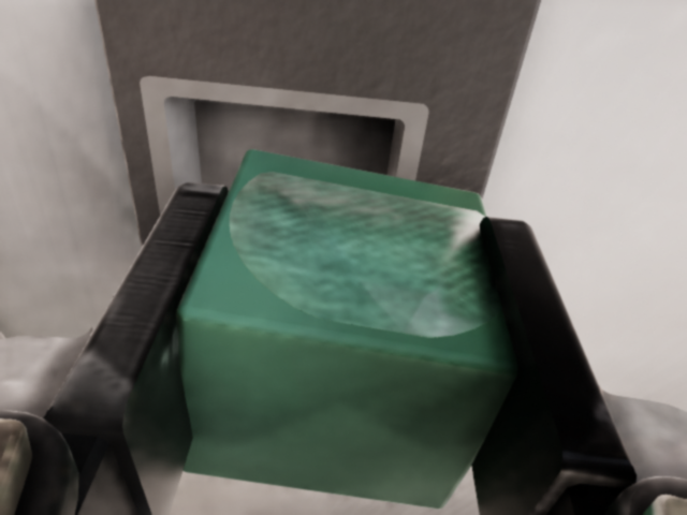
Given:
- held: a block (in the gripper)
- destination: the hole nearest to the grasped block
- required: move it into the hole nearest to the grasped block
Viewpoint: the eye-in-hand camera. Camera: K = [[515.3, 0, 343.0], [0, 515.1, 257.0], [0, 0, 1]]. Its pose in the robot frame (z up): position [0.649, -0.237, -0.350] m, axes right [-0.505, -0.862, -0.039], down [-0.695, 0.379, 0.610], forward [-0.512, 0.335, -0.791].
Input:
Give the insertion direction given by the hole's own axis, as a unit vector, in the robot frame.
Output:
[0.00, 0.00, -1.00]
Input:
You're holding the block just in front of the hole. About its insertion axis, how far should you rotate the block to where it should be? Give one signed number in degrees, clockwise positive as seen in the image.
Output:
-6°
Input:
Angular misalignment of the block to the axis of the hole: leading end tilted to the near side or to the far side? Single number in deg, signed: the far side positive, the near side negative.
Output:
-1
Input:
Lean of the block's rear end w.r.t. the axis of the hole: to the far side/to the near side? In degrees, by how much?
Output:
1° to the far side
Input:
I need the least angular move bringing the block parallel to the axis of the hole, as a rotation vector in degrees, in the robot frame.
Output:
[1, 0, 0]
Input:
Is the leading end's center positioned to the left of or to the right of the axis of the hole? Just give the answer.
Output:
right
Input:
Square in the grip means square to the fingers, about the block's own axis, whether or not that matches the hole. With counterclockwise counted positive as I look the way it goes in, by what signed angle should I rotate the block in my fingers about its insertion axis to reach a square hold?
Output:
5°
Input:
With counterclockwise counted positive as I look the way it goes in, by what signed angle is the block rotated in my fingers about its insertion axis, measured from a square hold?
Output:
-5°
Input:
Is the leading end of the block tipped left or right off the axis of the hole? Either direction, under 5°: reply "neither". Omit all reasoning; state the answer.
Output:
neither
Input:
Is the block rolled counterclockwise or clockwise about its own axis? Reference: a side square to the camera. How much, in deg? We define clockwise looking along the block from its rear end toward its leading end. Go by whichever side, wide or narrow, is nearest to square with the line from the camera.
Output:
8° clockwise
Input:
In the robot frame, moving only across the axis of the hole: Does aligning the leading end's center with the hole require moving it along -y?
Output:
no
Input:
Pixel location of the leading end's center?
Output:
(347, 247)
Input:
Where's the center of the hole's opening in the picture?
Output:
(283, 197)
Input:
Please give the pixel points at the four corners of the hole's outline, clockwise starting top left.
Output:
(162, 95), (405, 120), (378, 278), (184, 260)
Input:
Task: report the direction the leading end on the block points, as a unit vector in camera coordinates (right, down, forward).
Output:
[0.05, -0.62, 0.78]
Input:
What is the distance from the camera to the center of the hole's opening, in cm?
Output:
10.3 cm
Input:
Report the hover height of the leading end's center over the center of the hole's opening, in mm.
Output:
15.6
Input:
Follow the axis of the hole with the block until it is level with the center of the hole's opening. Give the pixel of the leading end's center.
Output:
(350, 199)
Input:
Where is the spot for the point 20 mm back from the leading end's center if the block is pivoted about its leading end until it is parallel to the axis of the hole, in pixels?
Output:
(342, 331)
